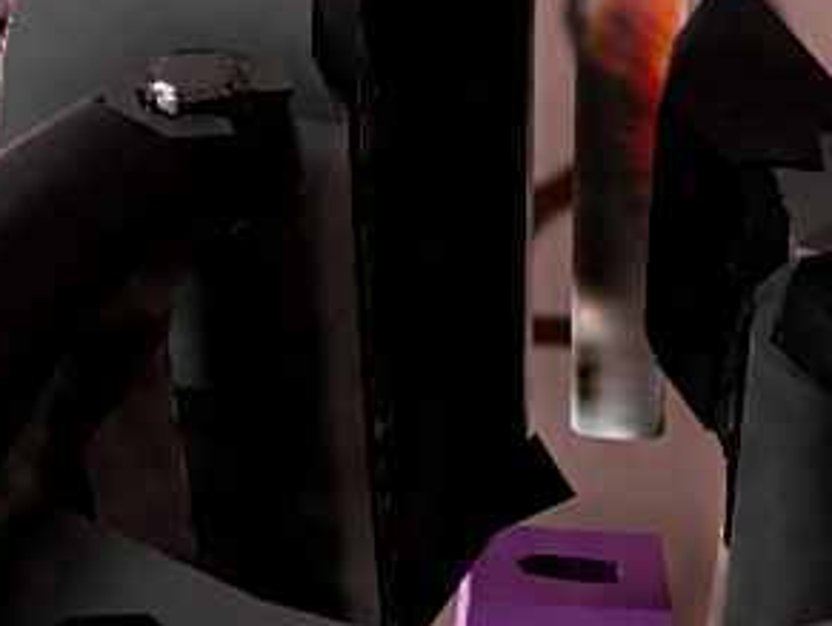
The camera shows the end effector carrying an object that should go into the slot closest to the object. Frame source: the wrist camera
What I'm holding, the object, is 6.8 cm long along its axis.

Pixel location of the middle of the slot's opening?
(572, 568)

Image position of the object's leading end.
(617, 433)

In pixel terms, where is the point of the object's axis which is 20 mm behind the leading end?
(626, 254)

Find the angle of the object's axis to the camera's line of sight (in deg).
50

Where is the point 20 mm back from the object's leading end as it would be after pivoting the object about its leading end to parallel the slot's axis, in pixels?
(649, 244)

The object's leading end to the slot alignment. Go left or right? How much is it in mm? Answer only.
2.1 mm left

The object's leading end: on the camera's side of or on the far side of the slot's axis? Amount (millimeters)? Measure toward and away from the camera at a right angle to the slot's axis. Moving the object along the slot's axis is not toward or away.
10.3 mm to the far side

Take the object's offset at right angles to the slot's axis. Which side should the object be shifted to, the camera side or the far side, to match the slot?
The camera side, 10.3 mm.

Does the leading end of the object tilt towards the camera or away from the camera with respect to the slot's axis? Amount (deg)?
7 deg away

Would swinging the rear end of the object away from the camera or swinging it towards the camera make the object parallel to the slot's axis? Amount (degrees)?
7 deg away
